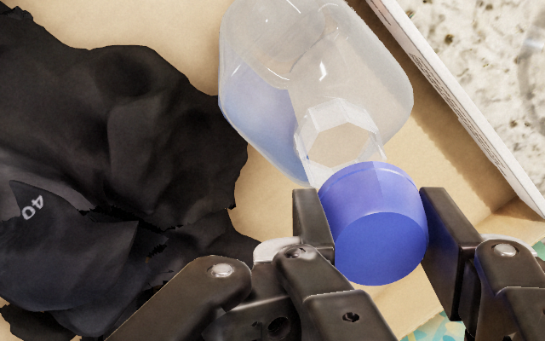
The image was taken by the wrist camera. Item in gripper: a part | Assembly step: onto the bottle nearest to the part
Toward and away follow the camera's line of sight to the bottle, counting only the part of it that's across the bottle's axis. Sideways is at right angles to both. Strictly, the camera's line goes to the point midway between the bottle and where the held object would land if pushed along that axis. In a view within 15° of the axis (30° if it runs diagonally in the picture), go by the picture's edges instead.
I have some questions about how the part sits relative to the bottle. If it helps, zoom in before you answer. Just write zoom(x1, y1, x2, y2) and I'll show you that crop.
zoom(220, 30, 480, 290)
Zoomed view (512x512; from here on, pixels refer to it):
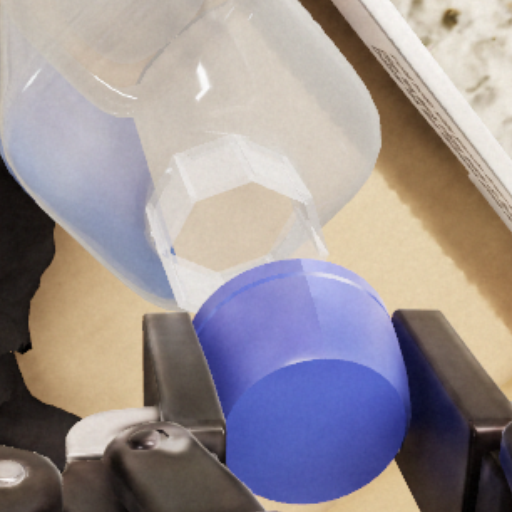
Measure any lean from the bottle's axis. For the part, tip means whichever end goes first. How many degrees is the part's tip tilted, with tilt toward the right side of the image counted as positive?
4°
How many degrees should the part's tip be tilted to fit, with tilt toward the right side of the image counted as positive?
-4°
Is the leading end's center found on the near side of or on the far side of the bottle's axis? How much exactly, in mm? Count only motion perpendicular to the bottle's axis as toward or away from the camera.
Far side, 14.6 mm
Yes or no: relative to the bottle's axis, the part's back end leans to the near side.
No
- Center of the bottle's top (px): (244, 252)
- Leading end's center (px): (285, 345)
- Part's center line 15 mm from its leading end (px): (305, 405)
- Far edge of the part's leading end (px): (320, 420)
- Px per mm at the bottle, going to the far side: 5.9
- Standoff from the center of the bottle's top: 5.4 mm
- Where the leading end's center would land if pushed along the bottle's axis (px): (278, 328)
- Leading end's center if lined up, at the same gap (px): (251, 268)
